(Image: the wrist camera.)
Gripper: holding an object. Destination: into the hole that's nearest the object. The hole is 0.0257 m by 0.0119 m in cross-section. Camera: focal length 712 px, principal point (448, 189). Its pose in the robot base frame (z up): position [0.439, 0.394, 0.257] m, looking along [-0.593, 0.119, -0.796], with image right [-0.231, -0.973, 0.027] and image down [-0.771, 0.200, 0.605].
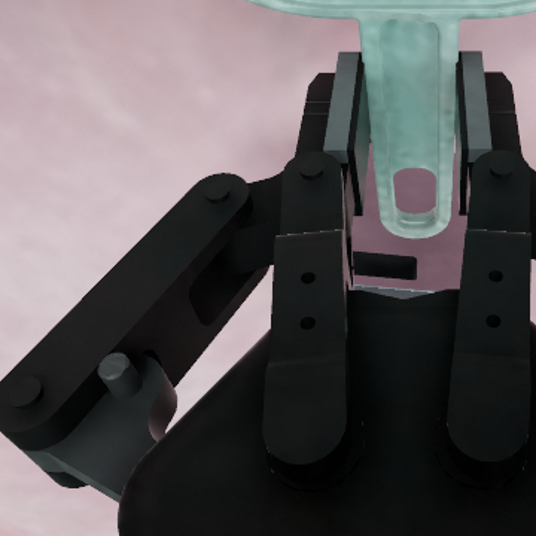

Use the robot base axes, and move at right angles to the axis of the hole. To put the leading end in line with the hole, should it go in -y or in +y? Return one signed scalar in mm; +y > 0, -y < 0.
8.5
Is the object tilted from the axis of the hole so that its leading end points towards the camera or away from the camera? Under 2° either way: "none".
Away
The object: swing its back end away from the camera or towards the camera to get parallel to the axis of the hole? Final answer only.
Away
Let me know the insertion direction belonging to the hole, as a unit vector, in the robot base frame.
[-0.93, 0.38, 0.00]
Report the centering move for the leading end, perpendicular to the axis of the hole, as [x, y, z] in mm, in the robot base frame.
[3.5, 8.5, -11.6]
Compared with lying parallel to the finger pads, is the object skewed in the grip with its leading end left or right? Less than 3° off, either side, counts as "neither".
neither
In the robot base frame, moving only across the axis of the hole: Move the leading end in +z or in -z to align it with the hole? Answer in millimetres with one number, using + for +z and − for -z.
-11.6
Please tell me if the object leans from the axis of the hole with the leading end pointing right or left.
Right
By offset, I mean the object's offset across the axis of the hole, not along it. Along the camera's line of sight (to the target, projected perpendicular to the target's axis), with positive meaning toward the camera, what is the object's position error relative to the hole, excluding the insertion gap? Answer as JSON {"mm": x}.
{"mm": 10.9}
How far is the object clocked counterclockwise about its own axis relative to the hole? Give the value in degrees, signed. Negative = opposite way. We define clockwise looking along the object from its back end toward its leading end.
0
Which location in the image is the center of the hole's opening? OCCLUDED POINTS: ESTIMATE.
(380, 265)
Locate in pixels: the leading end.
(416, 230)
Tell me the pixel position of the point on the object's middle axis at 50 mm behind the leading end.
(412, 106)
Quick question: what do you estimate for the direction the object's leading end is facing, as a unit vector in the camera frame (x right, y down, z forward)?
[-0.01, 0.69, 0.72]
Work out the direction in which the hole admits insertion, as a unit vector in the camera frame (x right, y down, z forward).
[-0.15, 0.79, 0.59]
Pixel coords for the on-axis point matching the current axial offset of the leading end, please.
(388, 204)
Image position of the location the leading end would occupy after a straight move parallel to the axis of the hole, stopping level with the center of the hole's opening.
(405, 291)
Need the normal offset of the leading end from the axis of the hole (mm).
14.8 mm
